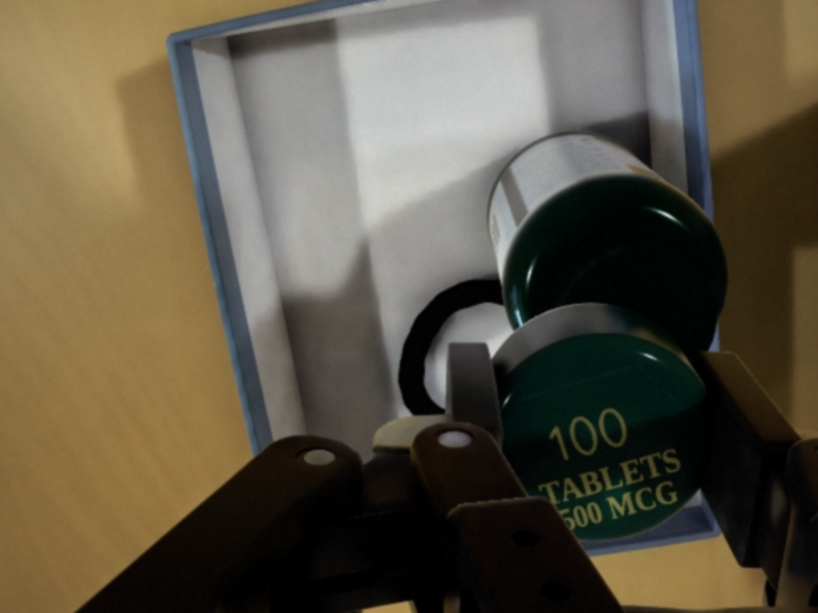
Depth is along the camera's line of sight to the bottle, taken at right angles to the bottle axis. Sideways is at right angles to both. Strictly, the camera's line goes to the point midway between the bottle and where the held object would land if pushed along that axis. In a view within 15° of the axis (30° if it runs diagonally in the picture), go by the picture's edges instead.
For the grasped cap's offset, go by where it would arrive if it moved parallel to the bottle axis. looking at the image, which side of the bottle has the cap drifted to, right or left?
left
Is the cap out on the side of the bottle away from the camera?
Yes
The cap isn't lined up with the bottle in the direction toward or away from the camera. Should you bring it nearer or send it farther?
Nearer
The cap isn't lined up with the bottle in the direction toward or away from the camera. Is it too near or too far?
Too far
